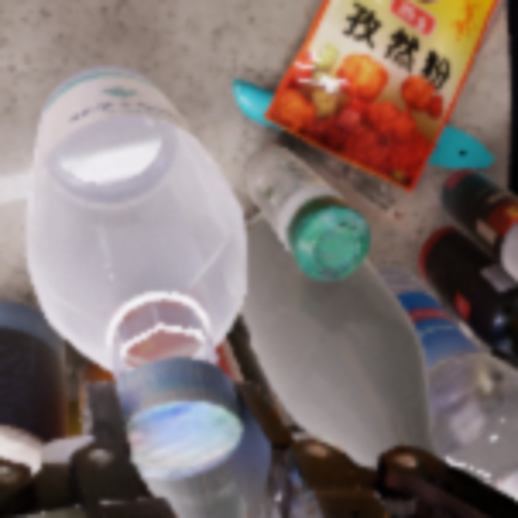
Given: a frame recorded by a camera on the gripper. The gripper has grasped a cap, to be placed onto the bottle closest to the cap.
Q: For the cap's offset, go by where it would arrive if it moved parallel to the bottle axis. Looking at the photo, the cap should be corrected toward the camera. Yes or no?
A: Yes
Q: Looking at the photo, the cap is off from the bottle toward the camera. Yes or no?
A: No
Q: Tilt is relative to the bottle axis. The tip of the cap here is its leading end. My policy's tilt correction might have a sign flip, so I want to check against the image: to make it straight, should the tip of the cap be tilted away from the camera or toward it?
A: The tip should be tilted away from the camera.
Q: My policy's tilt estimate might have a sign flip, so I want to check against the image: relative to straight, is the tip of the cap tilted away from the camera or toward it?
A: The tip is tilted toward the camera.
